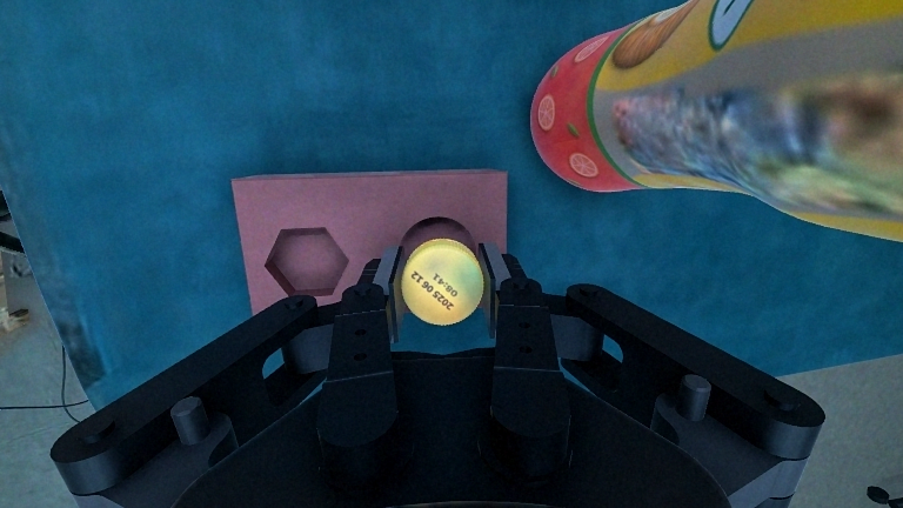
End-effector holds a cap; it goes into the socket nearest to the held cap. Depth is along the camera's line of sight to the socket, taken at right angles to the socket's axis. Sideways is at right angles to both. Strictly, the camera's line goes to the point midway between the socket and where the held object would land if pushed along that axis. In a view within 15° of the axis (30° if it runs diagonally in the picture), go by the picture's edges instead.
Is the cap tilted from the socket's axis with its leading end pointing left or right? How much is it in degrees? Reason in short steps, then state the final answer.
Leading end at (442, 276)
10 mm back along its center line: (442, 282)
If it were straight, that would be at (445, 284)
The difference has a component of 2.0 px left
At about 2.67 px/mm, that's 2.0 / 2.67 = 0.7 mm
Its tail end leans asin(0.7 / 10) = 4° that way, so its leading end points right
Answer: Right, 4°
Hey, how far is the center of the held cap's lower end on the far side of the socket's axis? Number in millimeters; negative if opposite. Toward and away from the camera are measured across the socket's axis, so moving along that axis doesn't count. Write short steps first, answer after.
Leading end at (442, 276), socket at (437, 255)
Gap along the axis ≈ 16.3 mm
Pushed straight in, it lands at (437, 265)
Its miss has a component of 8.7 px farther from the camera
Scale that way ≈ 2.18 px/mm
Offset = 8.7 / 2.18 = 4.0 mm
Answer: 4.0
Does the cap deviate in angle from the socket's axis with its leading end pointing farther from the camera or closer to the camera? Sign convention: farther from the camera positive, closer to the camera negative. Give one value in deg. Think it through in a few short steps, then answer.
Leading end at (442, 276)
10 mm back along its center line: (442, 282)
If it were straight, that would be at (445, 284)
The difference has a component of 3.3 px closer to the camera
At about 2.51 px/mm, that's 3.3 / 2.51 = 1.3 mm
Its tail end leans asin(1.3 / 10) = 7° that way, so its leading end points farther from the camera
Answer: 7
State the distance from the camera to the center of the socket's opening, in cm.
17.1 cm
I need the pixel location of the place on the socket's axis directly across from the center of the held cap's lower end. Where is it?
(442, 266)
